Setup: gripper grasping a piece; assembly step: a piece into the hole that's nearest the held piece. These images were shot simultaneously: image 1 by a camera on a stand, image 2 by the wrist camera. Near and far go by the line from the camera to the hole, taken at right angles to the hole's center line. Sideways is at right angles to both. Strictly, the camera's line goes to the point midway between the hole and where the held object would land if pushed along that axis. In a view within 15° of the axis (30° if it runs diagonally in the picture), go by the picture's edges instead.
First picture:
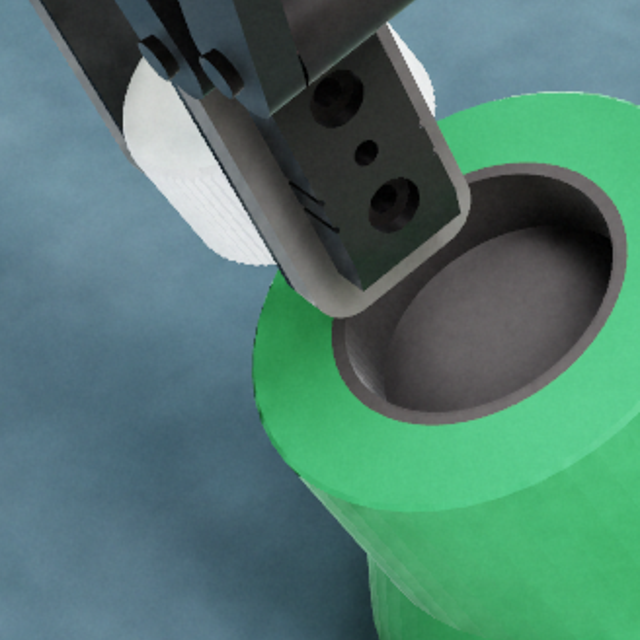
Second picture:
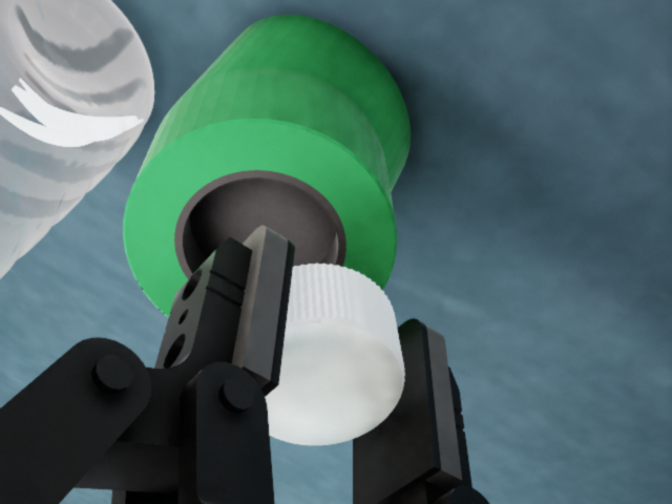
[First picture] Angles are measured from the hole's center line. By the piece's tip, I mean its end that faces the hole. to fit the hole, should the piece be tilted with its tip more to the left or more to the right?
left
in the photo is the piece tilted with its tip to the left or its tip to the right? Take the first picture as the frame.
right
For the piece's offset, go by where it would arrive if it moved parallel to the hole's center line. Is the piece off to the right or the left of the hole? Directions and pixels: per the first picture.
It's off to the left.
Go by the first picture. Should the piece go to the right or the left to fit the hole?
It should go to the right.
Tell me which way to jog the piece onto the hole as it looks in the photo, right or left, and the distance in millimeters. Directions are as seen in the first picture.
Right, 5.6 millimeters
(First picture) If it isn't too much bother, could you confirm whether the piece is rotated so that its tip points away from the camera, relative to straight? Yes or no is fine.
No
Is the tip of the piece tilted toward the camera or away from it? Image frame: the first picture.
toward
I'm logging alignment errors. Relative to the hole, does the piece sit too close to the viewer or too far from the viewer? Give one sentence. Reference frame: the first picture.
It sits too far from the viewer.
